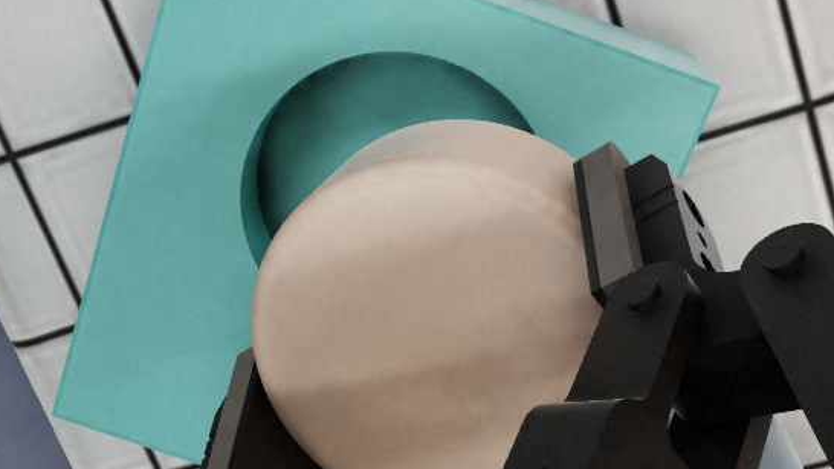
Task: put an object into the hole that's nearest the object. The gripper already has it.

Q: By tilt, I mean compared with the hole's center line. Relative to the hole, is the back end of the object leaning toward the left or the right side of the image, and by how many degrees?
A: Toward the left side, 8 degrees

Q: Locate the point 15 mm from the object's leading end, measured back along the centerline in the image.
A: [450, 325]

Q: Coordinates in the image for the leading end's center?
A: [468, 291]

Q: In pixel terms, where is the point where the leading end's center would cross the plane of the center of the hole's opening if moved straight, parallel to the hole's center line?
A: [476, 223]

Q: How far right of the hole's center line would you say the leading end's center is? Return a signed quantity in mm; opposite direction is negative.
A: 17.4

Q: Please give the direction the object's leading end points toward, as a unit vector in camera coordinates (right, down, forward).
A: [0.19, -0.32, 0.93]

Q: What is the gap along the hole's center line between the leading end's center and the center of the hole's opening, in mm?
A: 39.2

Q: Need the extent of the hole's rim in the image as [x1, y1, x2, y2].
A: [240, 52, 553, 352]

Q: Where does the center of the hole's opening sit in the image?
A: [396, 208]

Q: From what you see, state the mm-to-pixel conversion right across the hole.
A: 4.7

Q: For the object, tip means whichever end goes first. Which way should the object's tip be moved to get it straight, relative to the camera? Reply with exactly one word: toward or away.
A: away

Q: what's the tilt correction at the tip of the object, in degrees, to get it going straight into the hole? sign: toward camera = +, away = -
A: -3°

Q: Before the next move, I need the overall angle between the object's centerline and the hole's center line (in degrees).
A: 9
